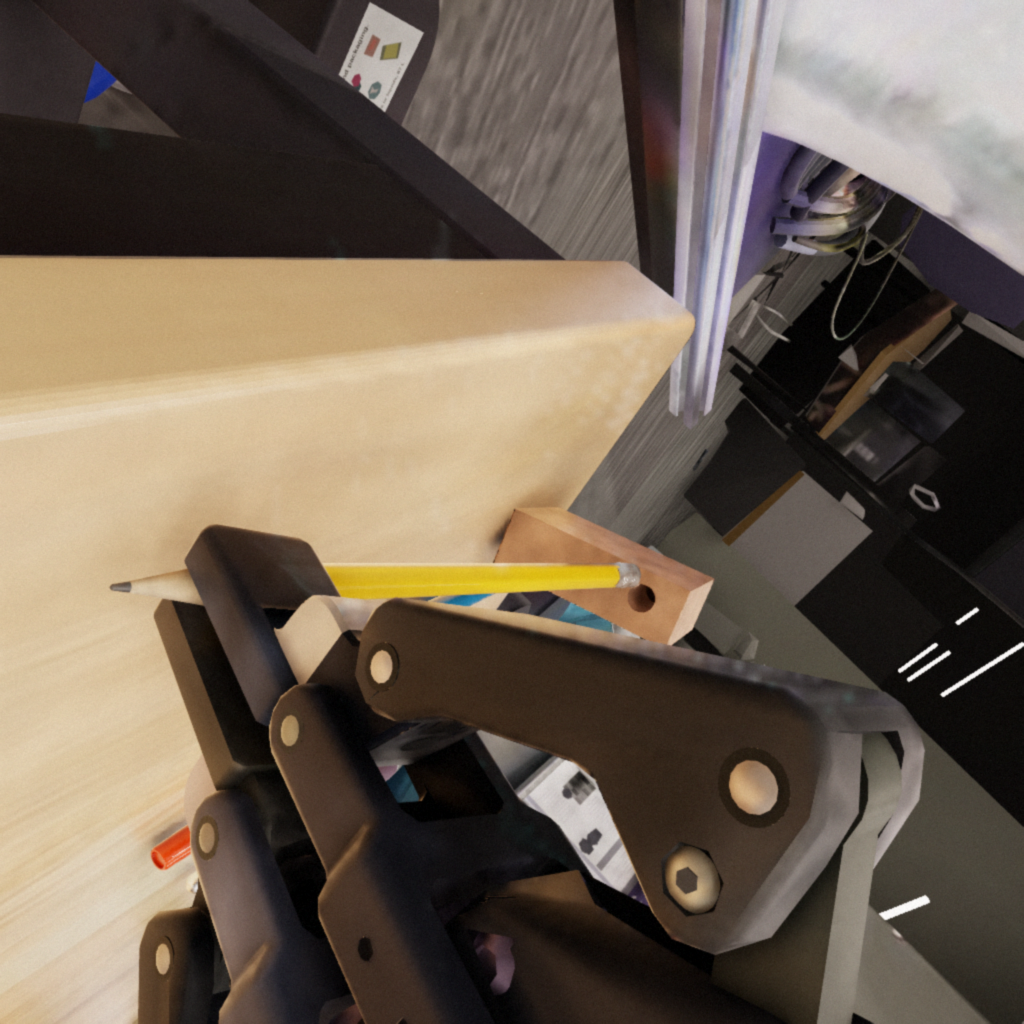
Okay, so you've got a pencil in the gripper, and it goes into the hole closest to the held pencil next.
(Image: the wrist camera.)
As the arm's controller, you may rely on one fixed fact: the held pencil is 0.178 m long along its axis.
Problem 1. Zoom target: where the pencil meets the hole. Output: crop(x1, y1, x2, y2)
crop(560, 510, 680, 630)
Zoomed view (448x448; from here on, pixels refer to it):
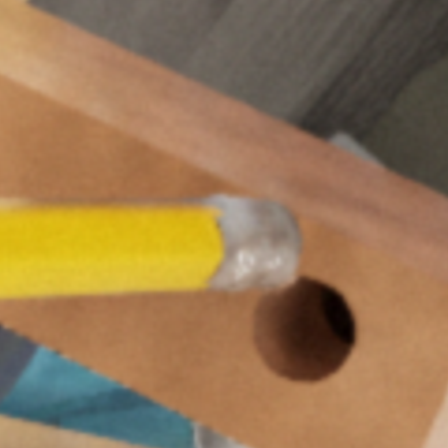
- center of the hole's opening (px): [303, 329]
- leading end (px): [261, 243]
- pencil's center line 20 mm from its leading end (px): [152, 246]
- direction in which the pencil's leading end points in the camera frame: [0.55, 0.05, 0.83]
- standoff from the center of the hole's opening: 1.2 cm
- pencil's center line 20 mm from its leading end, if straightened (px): [198, 263]
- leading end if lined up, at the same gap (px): [270, 343]
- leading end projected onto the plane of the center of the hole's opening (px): [294, 232]
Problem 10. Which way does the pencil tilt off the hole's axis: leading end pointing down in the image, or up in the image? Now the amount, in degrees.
4° down
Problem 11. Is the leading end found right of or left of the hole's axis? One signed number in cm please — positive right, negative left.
-0.1
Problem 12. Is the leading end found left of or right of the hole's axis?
left
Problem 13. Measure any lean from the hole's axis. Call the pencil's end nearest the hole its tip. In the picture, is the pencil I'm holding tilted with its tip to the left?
No
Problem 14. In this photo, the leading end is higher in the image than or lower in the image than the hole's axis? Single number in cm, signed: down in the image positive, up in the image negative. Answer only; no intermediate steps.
-0.9
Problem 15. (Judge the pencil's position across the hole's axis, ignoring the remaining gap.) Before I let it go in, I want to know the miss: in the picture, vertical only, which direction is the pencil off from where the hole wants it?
Up
